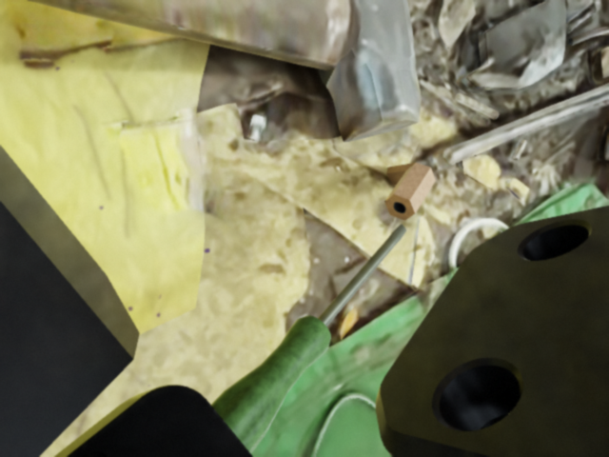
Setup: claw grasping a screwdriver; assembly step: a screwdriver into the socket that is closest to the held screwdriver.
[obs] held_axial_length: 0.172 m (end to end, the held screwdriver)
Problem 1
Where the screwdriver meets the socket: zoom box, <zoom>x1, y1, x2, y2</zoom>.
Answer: <zoom>370, 170, 470, 270</zoom>
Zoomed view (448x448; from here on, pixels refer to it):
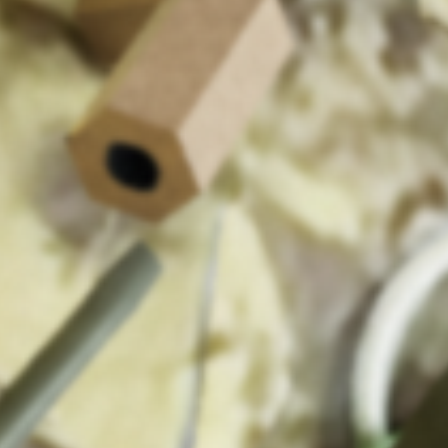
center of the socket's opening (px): [132, 167]
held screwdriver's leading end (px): [151, 254]
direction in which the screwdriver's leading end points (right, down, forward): [0.60, -0.54, 0.59]
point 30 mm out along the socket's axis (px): [19, 339]
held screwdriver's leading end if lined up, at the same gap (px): [98, 218]
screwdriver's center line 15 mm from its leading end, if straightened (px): [96, 343]
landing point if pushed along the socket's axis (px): [184, 202]

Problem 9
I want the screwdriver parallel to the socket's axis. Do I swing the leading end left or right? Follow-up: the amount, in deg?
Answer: 6 deg left

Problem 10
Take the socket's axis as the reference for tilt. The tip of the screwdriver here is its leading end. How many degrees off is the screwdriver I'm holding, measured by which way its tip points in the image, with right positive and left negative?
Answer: 6°

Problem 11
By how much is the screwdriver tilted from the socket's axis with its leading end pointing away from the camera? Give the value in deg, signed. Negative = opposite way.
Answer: 1
